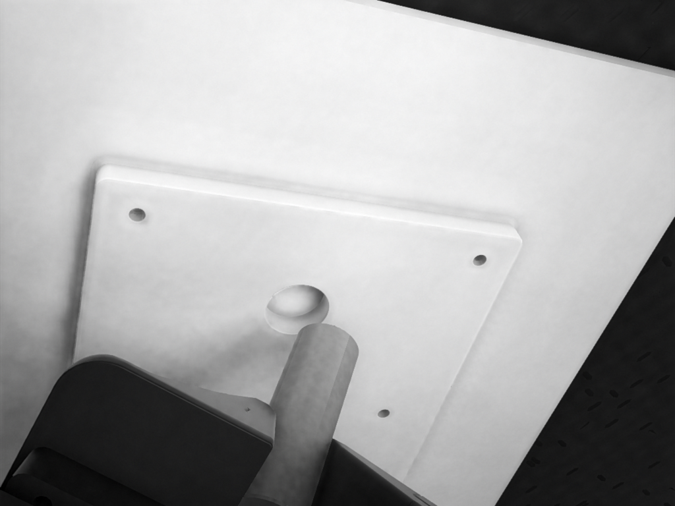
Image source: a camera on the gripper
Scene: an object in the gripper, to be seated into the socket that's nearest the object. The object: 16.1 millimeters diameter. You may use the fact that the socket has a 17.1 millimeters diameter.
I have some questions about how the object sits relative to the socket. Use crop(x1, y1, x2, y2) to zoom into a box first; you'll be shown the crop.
crop(180, 96, 590, 506)
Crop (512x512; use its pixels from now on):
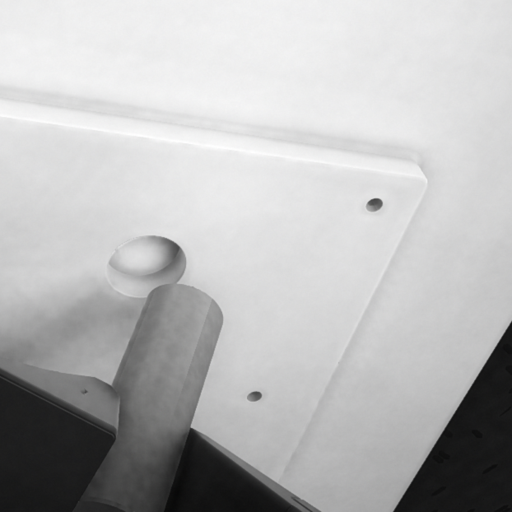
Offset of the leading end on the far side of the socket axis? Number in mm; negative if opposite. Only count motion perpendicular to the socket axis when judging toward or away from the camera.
-2
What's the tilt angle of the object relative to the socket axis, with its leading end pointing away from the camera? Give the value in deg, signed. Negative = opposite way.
-0.3
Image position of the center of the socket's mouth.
(146, 267)
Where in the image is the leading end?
(184, 310)
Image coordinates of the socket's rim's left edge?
(107, 276)
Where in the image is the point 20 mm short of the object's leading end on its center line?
(156, 388)
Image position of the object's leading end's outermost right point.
(223, 314)
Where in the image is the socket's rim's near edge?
(139, 237)
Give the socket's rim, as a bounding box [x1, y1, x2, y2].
[107, 236, 185, 297]
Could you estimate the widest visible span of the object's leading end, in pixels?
81
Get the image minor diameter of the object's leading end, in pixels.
52
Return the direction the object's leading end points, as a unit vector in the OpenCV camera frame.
[0.25, -0.64, 0.73]
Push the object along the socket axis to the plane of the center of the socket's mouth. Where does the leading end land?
(171, 255)
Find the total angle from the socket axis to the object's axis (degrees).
25.1
